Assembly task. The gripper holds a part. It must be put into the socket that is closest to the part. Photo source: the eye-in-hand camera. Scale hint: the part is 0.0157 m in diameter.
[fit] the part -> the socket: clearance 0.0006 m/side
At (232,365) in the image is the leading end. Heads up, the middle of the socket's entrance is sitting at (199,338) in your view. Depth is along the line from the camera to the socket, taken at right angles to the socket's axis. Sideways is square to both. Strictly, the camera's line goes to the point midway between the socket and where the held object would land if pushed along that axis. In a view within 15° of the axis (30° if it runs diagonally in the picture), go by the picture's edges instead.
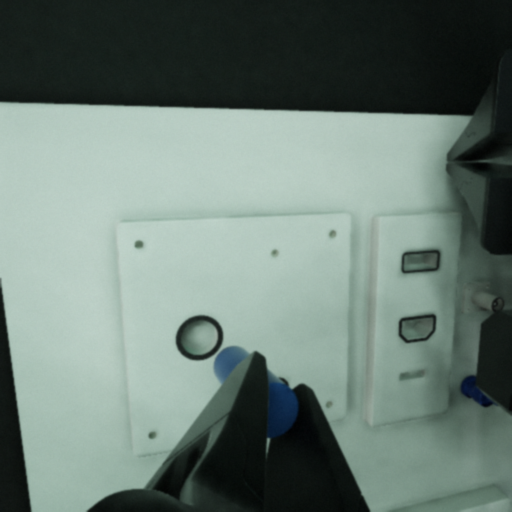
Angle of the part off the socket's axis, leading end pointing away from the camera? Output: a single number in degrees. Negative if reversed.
8
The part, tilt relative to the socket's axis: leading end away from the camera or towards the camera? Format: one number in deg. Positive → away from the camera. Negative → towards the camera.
8
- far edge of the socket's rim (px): (206,353)
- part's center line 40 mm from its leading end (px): (263,400)
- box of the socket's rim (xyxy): [181, 320, 218, 355]
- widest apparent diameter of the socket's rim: 38 px
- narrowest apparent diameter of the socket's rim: 34 px
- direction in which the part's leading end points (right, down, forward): [-0.29, -0.01, 0.96]
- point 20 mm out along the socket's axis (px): (206,355)
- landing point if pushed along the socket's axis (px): (217,336)
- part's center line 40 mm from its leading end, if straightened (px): (261,421)
